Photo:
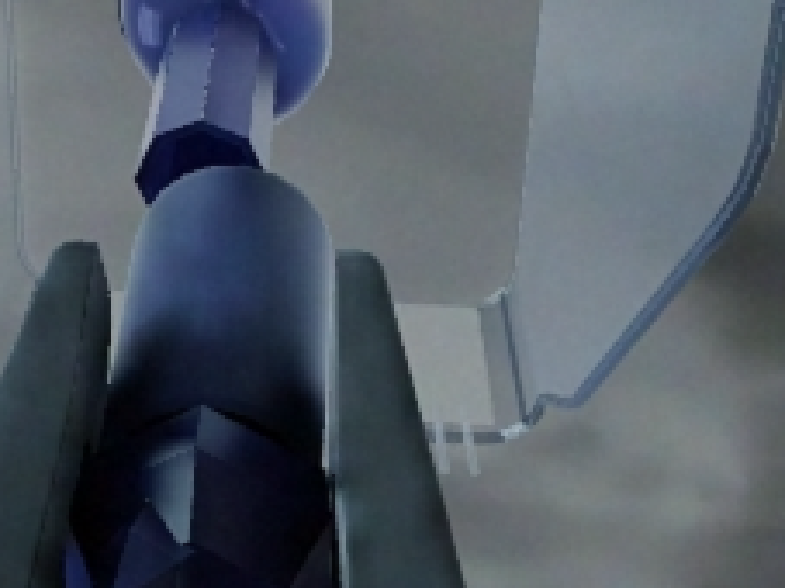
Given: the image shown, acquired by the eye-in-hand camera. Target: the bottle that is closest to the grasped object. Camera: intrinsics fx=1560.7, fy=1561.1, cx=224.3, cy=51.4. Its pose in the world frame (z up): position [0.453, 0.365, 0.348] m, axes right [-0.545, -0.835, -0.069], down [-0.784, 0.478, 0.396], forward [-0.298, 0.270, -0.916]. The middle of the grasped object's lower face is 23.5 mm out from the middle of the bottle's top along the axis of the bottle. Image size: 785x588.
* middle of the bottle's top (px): (201, 181)
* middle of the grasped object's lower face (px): (233, 252)
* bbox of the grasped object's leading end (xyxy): [136, 164, 332, 337]
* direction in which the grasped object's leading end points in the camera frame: [0.06, -0.37, 0.93]
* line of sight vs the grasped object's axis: 29°
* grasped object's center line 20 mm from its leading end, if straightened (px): (220, 364)
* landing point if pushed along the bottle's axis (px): (246, 150)
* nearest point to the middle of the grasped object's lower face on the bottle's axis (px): (182, 286)
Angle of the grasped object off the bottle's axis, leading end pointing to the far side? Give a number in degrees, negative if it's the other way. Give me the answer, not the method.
1
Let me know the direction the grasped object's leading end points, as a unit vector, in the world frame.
[-0.02, 0.02, -1.00]
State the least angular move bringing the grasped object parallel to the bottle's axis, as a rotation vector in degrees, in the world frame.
[-1, -1, 0]
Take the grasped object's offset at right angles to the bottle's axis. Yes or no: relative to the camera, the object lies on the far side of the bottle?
No
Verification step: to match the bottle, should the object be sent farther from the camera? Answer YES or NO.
YES
